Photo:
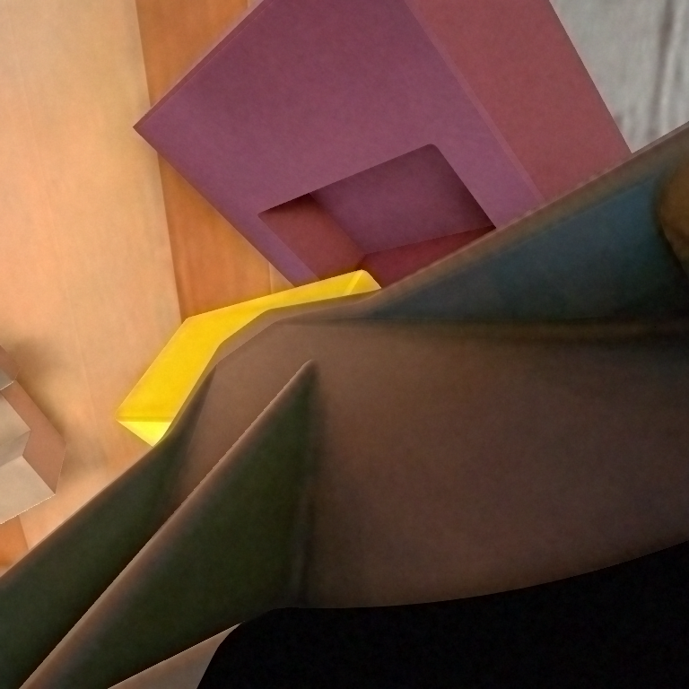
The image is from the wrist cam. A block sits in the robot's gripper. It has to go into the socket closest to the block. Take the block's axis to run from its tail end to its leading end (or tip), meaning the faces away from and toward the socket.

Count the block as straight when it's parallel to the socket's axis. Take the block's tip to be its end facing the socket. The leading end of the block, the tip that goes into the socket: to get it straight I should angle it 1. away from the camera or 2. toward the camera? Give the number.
2

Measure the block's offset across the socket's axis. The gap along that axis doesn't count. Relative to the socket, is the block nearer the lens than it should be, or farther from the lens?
Nearer

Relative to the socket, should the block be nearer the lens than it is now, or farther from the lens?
Farther
